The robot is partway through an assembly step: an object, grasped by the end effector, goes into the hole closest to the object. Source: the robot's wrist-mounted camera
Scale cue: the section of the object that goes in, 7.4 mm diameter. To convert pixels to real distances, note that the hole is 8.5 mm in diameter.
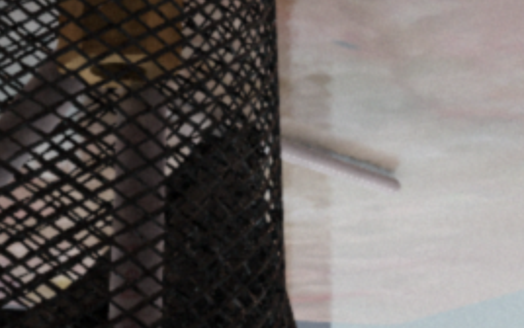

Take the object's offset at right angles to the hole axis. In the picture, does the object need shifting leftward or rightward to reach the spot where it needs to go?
It needs shifting leftward.

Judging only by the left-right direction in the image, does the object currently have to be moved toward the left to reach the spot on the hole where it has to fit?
Yes

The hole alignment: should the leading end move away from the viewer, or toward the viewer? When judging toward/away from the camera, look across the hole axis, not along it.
toward

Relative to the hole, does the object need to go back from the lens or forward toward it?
Forward toward the lens, 3 mm.

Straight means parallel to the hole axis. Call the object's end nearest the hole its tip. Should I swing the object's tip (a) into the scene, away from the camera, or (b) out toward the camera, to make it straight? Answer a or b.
b

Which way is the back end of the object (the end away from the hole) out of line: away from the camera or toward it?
Toward it

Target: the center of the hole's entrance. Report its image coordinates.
[118, 71]

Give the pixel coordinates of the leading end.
[142, 84]

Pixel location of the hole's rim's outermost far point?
[118, 80]

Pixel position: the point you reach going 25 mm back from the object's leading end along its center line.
[137, 237]

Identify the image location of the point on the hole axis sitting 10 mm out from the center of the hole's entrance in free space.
[116, 136]

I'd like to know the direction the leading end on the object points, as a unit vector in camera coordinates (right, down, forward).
[0.02, -0.91, 0.42]

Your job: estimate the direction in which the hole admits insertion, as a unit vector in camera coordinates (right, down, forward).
[0.03, -0.97, 0.22]

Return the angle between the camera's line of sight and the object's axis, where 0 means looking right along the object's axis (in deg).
61°

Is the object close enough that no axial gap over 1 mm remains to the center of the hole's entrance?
yes

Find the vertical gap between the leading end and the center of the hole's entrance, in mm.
1 mm

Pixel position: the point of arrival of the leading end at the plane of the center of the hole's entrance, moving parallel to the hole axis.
[143, 79]
